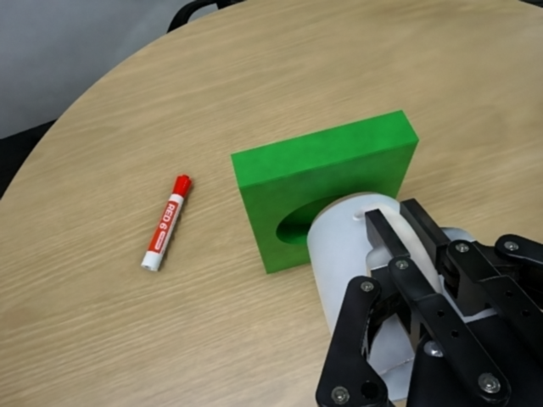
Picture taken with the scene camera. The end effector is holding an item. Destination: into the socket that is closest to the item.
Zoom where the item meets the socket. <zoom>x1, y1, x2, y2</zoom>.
<zoom>170, 40, 470, 340</zoom>
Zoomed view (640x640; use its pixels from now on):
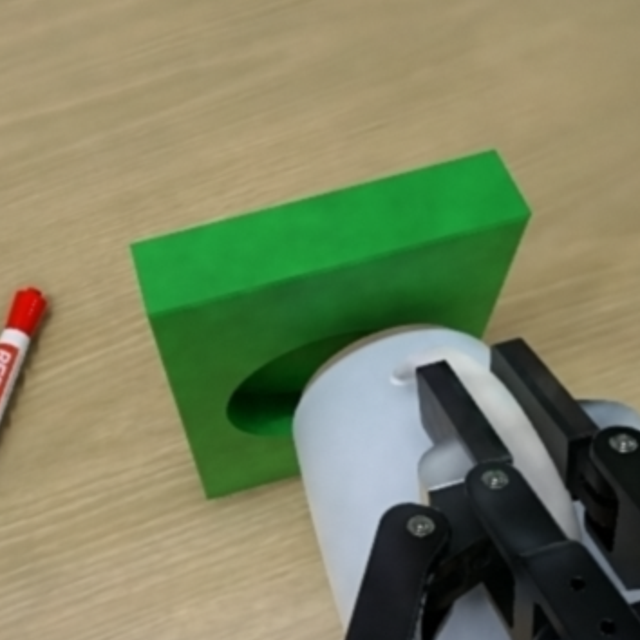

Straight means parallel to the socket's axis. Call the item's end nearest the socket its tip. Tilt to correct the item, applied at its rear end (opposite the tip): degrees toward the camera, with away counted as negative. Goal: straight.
-12°

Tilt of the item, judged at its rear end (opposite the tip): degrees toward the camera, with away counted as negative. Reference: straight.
12°

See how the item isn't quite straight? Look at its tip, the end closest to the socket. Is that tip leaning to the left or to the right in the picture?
Left

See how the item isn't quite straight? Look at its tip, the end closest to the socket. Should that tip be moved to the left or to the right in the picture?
Right

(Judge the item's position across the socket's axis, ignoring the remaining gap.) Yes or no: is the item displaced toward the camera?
Yes

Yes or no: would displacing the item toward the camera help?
No

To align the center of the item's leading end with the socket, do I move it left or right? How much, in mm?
22 mm left

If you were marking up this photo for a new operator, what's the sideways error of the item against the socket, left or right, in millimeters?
Right, 22 mm
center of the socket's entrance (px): [326, 387]
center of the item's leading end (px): [387, 389]
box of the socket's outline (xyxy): [226, 329, 425, 435]
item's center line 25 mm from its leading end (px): [411, 441]
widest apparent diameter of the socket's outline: 209 px
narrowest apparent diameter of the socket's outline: 86 px
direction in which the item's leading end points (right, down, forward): [-0.22, -0.72, 0.66]
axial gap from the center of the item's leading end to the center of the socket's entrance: 13 mm
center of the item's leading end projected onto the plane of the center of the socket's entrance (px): [375, 359]
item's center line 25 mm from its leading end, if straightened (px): [410, 448]
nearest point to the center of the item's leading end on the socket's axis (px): [336, 417]
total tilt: 12 degrees
